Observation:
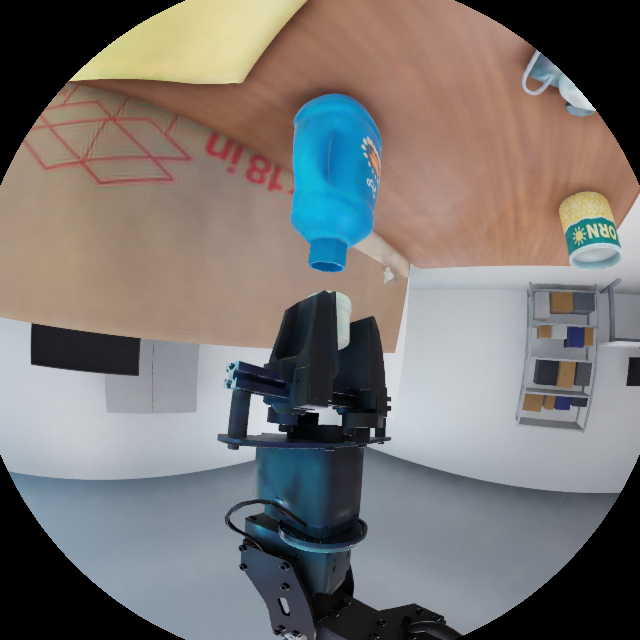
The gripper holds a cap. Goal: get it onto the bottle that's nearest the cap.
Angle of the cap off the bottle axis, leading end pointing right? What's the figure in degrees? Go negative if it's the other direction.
-7
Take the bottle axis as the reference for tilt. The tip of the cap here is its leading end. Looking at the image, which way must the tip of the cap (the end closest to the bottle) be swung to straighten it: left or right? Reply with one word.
right
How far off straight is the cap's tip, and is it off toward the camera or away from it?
26°, away from the camera
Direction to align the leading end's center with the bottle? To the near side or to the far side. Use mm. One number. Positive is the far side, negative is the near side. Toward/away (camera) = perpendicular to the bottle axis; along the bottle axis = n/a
-5.2
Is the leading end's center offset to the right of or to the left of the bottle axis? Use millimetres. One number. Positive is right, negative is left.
+2.2
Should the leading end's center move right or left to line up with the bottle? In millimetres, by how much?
2.2 mm left
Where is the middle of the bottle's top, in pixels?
[327, 267]
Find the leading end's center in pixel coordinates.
[327, 304]
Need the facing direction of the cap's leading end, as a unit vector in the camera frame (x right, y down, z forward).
[-0.02, -0.87, 0.49]
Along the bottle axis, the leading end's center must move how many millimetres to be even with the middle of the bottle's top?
19.0 mm
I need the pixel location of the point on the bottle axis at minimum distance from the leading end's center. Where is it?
[323, 302]
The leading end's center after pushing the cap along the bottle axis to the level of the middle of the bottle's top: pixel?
[330, 270]
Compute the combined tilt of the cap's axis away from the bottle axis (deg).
27
